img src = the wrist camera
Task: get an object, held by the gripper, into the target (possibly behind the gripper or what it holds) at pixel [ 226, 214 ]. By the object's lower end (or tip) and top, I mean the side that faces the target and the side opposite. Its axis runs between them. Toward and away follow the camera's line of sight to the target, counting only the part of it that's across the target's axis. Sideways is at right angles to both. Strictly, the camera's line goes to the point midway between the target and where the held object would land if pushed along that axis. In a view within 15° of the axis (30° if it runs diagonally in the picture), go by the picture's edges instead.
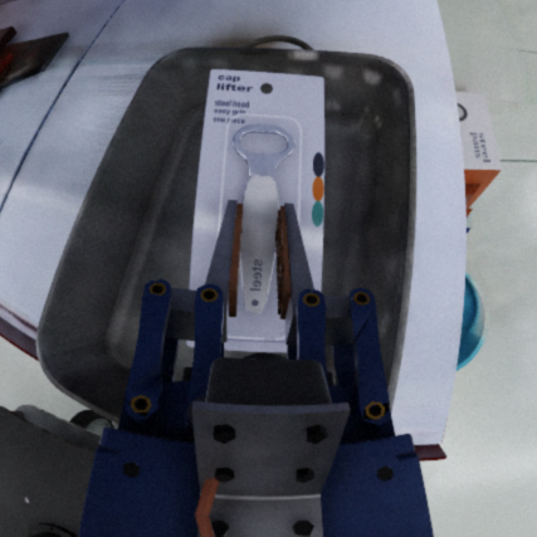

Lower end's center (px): (260, 205)
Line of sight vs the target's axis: 26 degrees
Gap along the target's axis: 31.2 mm
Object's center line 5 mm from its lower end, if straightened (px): (258, 202)
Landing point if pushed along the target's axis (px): (268, 224)
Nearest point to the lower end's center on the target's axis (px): (212, 195)
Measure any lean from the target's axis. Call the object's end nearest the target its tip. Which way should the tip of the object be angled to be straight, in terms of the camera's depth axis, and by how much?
Toward the camera, 20°
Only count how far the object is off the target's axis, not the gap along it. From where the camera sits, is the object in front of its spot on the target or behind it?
in front
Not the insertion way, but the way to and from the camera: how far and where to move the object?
20.6 mm farther from the camera
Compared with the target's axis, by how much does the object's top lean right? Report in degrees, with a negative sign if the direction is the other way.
2
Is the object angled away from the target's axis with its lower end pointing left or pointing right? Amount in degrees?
2 degrees left
